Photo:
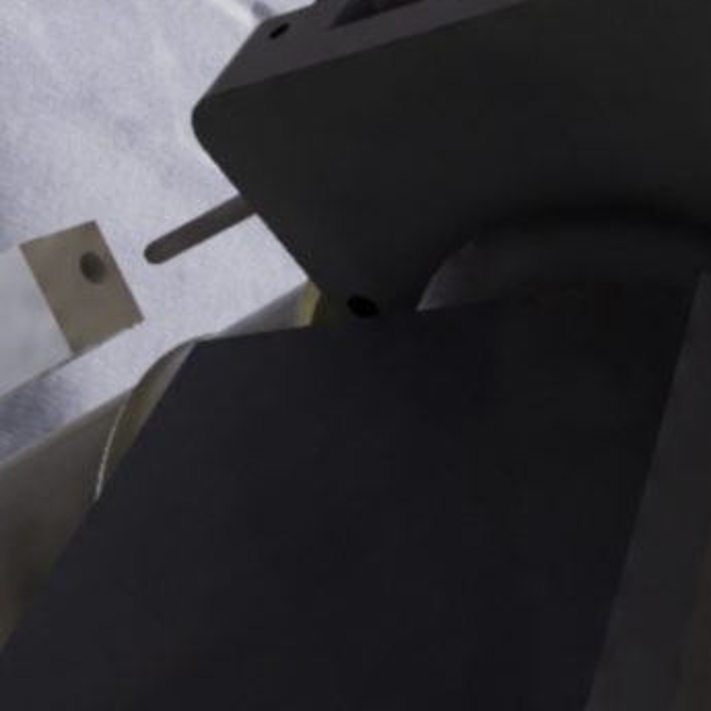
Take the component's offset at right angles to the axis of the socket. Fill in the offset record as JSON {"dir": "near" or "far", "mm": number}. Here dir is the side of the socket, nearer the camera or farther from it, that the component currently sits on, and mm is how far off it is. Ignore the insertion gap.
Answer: {"dir": "far", "mm": 5.6}

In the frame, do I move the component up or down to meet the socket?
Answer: up

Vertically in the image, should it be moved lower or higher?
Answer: Higher

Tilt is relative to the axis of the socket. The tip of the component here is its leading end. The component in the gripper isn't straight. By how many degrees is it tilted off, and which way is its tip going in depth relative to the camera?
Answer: 7°, tip toward the camera
